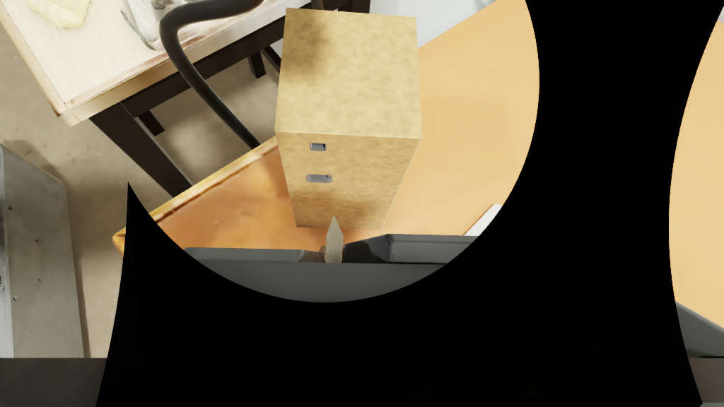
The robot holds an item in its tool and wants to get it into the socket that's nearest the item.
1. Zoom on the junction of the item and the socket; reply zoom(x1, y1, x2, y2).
zoom(270, 140, 420, 290)
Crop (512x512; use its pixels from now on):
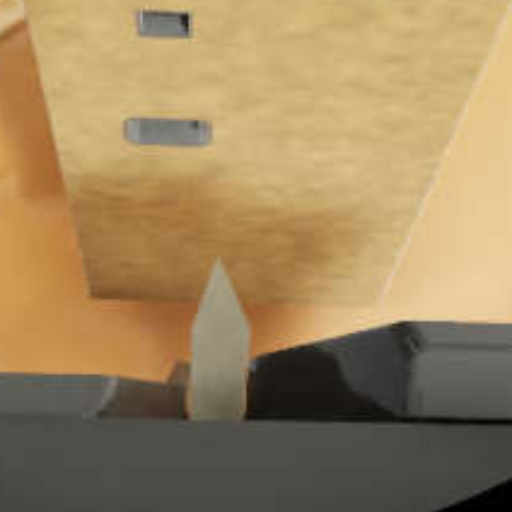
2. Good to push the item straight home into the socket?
Not yet. Twist the item 3° clockwise, as seen from its back end. Move the item 5.9 mm left and 3.0 mm closer to the camera. Then slide it straight in.
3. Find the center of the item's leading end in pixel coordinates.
(218, 255)
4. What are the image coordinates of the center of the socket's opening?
(168, 132)
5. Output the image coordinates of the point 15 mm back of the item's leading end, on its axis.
(215, 395)
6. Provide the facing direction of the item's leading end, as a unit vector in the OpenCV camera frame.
[0.00, -0.94, 0.35]
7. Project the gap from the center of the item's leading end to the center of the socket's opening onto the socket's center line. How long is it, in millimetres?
12.7 mm
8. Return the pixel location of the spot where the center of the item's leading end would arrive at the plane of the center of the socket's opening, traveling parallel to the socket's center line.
(222, 146)
